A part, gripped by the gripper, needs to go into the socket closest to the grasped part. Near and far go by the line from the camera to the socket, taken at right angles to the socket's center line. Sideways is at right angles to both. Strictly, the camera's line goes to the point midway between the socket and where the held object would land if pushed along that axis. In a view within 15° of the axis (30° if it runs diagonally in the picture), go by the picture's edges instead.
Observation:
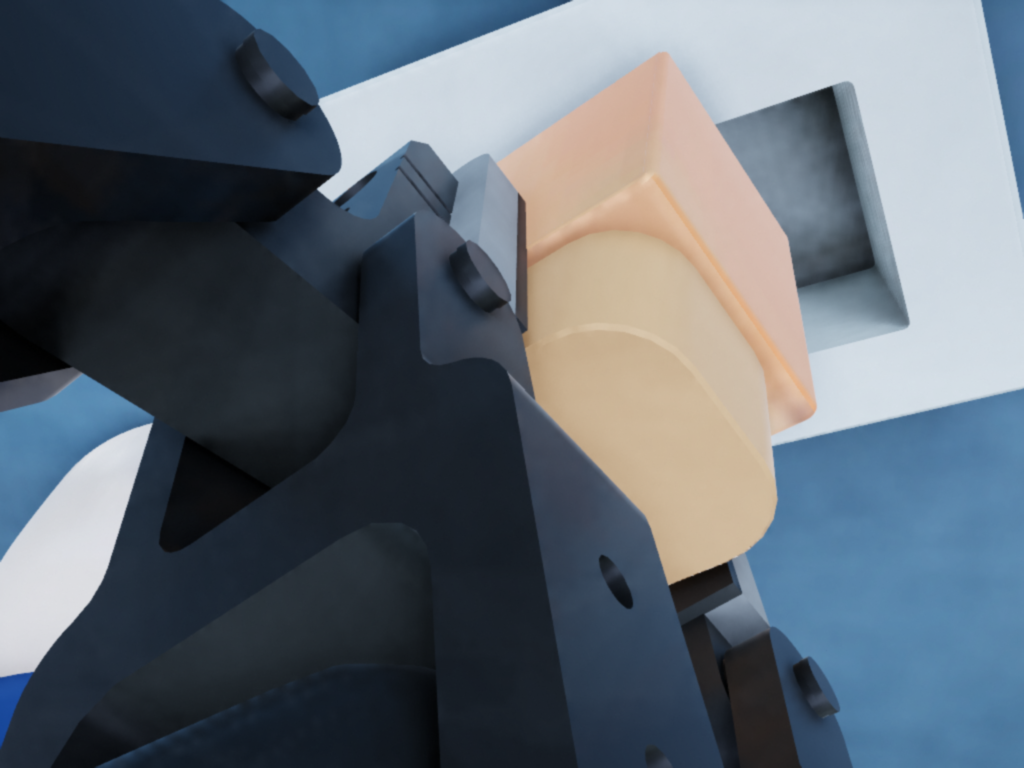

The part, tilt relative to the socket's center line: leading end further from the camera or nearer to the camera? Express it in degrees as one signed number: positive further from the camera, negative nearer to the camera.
-11
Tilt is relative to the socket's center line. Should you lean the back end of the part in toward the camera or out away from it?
toward
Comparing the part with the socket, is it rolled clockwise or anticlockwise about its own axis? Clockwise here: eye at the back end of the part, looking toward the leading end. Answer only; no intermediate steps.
anticlockwise
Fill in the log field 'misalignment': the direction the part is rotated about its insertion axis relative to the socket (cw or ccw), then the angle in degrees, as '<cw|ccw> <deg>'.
ccw 15
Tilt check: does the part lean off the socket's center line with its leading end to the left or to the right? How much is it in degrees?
7° left
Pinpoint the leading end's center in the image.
(535, 268)
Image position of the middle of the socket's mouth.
(646, 277)
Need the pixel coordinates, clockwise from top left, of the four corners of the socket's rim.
(398, 229), (852, 78), (911, 327), (479, 437)
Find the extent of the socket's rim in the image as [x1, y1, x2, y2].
[398, 78, 911, 437]
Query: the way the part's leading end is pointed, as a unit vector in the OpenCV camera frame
[0.15, -0.56, 0.82]
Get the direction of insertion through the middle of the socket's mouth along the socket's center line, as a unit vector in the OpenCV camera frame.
[0.19, -0.36, 0.91]
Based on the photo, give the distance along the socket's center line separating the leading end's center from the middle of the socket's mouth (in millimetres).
8.1
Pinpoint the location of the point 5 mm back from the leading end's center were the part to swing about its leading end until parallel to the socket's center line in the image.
(529, 277)
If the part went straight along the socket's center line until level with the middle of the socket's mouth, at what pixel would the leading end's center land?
(544, 254)
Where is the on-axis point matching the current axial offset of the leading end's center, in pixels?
(642, 292)
